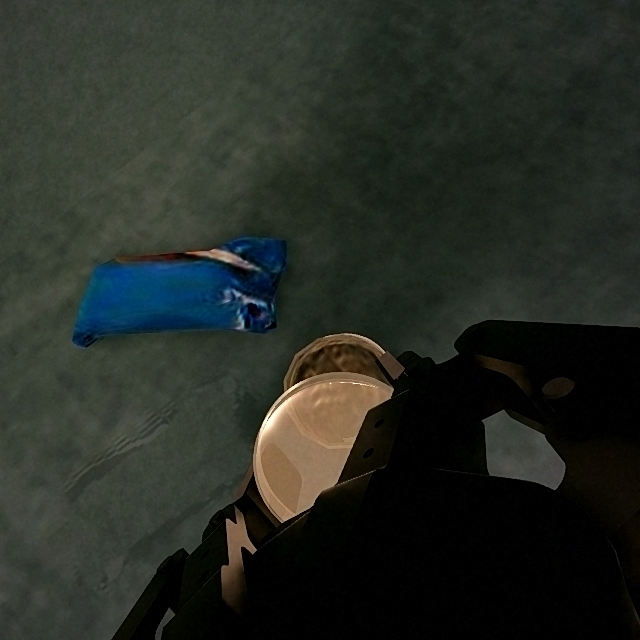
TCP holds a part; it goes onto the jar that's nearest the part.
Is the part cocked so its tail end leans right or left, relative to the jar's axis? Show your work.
Leading end at (341, 453)
10 mm back along its center line: (342, 469)
If it were straight, that would be at (337, 463)
The difference has a component of 4.8 px right
At about 3.11 px/mm, that's 4.8 / 3.11 = 1.5 mm
Its tail end leans asin(1.5 / 10) = 9° that way, so its leading end points left
=> right
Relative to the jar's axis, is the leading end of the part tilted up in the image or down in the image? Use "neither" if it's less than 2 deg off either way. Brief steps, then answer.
Leading end at (341, 453)
10 mm back along its center line: (342, 469)
If it were straight, that would be at (337, 463)
The difference has a component of 6.3 px down in the image
At about 3.2 px/mm, that's 6.3 / 3.2 = 2.0 mm
Its tail end leans asin(2.0 / 10) = 12° that way, so its leading end points up in the image
=> up
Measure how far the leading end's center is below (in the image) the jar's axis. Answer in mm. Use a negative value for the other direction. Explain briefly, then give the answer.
Leading end at (341, 453), jar at (337, 391)
Gap along the axis ≈ 36.9 mm
Pushed straight on, it lands at (351, 428)
Its miss has a component of 36.2 px down in the image
Scale that way ≈ 2.23 px/mm
Offset = 36.2 / 2.23 = 16.2 mm
=> 16.2
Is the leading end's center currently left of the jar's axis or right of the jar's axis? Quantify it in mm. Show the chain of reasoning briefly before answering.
Leading end at (341, 453), jar at (337, 391)
Gap along the axis ≈ 36.9 mm
Pushed straight on, it lands at (351, 428)
Its miss has a component of 13.5 px right
Scale that way ≈ 2.19 px/mm
Offset = 13.5 / 2.19 = 6.2 mm
=> 6.2 mm right
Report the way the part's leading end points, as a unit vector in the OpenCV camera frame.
[0.03, -0.13, 0.99]
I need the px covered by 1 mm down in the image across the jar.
2.2
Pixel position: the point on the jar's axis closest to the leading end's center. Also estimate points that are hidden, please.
(323, 405)
